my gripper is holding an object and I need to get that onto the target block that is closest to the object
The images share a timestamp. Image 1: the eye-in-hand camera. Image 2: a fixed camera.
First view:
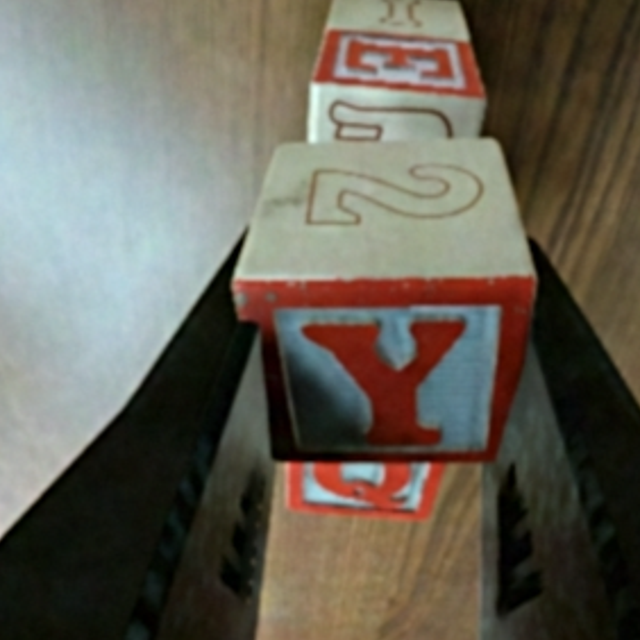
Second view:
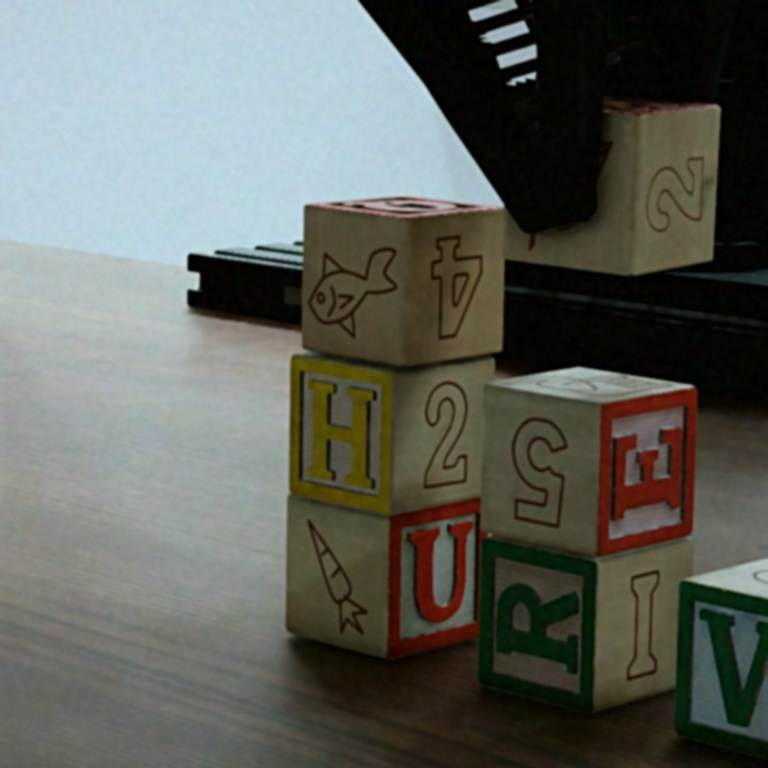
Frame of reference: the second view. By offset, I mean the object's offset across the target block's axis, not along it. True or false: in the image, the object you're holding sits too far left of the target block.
False
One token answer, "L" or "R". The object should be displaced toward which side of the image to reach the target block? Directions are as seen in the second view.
L
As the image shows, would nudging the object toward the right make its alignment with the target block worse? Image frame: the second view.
Yes
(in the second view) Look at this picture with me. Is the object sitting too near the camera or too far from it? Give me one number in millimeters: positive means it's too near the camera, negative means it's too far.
+1.8 mm
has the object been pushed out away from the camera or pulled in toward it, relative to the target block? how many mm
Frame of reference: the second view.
pulled in toward the camera, 1.8 mm
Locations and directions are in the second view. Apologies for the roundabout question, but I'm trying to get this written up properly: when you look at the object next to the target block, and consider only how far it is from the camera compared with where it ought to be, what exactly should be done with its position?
Move it farther from the camera
